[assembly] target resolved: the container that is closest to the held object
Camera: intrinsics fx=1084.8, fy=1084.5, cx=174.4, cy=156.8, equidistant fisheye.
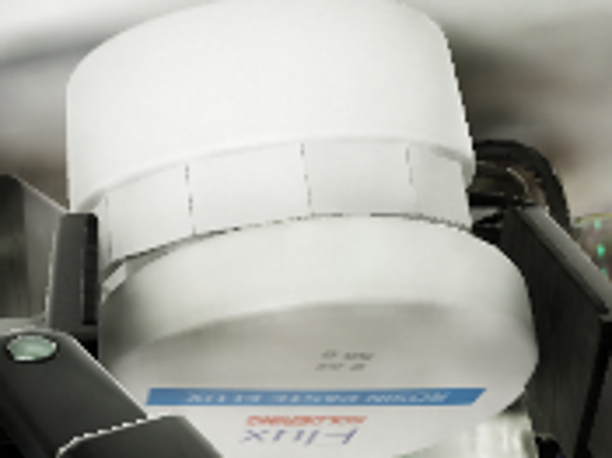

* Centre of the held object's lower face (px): x=309, y=325
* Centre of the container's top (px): x=283, y=267
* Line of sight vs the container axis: 78°
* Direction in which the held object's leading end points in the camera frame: [-0.04, -0.82, 0.57]
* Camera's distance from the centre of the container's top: 16.1 cm

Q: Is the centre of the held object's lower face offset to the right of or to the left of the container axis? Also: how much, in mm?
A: Right, 2.7 mm

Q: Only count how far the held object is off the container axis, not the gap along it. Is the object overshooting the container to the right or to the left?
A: right

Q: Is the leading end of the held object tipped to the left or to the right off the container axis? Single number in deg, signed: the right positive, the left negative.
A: 1

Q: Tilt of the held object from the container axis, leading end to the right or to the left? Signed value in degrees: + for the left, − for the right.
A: -1

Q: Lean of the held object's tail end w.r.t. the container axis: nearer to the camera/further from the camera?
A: Nearer

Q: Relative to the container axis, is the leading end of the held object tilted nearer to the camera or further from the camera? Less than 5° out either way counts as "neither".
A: Further

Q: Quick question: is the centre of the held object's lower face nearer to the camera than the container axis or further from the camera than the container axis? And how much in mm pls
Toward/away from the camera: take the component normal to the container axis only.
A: Unclear from this view: probably between 6.0 mm nearer and 5.0 mm further. I'd look again from closer, or from another side.
